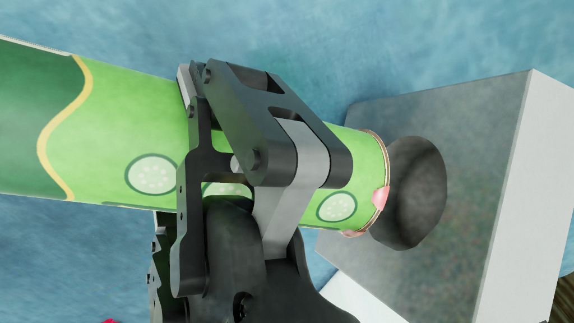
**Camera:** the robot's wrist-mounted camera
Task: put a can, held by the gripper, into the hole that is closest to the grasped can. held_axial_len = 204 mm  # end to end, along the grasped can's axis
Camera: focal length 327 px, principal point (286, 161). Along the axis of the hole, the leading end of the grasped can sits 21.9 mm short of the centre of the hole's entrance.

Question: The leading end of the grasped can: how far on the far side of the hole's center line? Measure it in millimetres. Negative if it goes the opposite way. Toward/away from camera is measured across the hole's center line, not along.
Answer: 18.6

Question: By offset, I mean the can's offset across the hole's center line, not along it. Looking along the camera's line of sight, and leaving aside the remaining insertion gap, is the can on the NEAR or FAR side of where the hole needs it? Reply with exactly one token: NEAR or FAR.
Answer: FAR

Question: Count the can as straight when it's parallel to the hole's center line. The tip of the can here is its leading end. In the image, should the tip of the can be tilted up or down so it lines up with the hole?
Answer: down

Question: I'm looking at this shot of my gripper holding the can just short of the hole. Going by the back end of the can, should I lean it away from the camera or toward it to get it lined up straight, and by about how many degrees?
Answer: Away from the camera, 3°

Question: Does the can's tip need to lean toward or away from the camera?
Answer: It needs to lean toward the camera.

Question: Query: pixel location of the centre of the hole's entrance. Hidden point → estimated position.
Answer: (399, 192)

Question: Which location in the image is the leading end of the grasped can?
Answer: (352, 183)

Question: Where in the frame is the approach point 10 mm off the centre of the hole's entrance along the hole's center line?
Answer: (385, 189)

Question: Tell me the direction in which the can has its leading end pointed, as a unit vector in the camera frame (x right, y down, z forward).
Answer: [0.90, 0.18, 0.40]

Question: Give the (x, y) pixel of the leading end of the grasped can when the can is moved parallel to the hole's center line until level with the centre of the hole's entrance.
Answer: (380, 189)
